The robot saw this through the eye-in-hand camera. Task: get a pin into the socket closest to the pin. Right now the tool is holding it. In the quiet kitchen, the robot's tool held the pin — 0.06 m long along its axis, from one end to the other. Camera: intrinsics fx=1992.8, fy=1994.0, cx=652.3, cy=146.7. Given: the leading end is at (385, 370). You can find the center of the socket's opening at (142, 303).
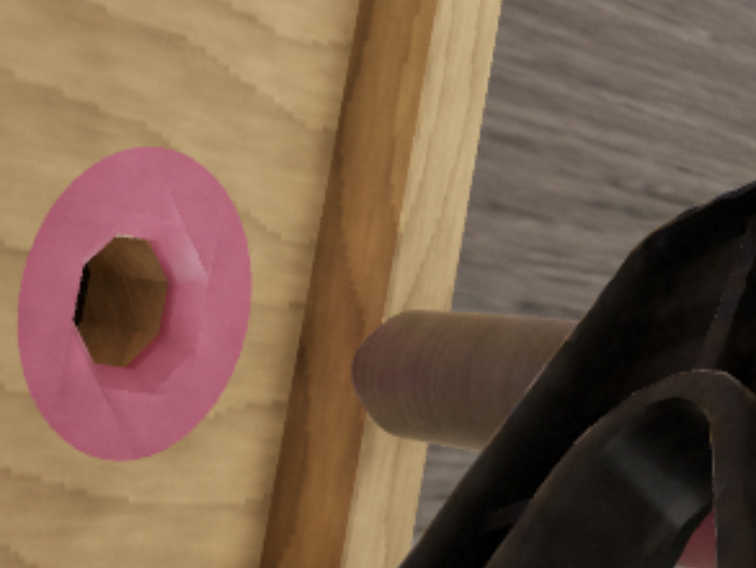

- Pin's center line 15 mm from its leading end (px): (511, 385)
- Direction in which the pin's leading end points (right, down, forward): [-0.59, 0.03, 0.81]
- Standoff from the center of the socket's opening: 22.9 mm
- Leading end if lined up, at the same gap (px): (398, 339)
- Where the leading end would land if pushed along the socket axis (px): (128, 332)

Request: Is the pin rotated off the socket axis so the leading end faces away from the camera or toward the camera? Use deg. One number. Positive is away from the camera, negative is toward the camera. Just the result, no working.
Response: 23

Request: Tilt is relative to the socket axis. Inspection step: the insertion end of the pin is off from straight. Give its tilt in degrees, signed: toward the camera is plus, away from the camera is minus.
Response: -23°

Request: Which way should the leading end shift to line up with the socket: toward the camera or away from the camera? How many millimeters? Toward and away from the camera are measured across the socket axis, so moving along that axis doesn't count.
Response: Away, 0.8 mm

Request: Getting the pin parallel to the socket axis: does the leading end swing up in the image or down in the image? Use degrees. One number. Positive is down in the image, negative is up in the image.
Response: -1

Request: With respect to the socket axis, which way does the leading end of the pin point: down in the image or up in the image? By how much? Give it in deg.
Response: Down, 1°

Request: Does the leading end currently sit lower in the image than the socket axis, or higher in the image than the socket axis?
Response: Lower

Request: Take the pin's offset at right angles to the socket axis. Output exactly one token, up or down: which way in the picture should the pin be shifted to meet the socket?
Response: up
